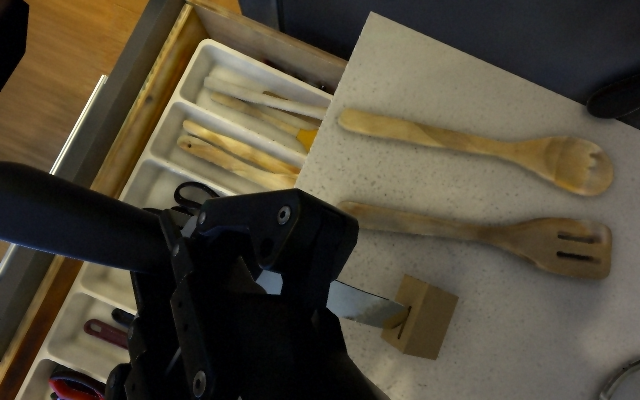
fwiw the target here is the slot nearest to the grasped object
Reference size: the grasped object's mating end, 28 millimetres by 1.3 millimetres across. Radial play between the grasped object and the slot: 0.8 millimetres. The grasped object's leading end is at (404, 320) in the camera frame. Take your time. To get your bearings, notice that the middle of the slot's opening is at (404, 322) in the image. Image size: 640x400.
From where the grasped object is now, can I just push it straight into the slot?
Not yet. Twist the grasped object 21° anticlockwise, as seen from its rear end. Move the grasped object 1.7 mm toward the bottom of the picture. Then guide it straight in.
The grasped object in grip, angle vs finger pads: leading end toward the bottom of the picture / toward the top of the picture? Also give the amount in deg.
up, 1°
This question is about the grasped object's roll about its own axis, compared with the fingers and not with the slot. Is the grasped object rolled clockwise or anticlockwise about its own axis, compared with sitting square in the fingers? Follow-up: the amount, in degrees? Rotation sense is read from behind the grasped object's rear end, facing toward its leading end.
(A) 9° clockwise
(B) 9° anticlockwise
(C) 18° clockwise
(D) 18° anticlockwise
A
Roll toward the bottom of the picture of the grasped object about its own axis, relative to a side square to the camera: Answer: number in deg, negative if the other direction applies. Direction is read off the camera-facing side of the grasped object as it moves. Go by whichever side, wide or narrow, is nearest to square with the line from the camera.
33
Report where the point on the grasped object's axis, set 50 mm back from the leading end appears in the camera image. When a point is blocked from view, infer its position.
(364, 308)
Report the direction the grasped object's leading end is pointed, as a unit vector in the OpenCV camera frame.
[0.76, 0.38, 0.52]
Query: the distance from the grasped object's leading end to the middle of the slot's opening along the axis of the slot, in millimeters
0.2 mm
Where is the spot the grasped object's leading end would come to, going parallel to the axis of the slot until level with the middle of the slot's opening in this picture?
(404, 320)
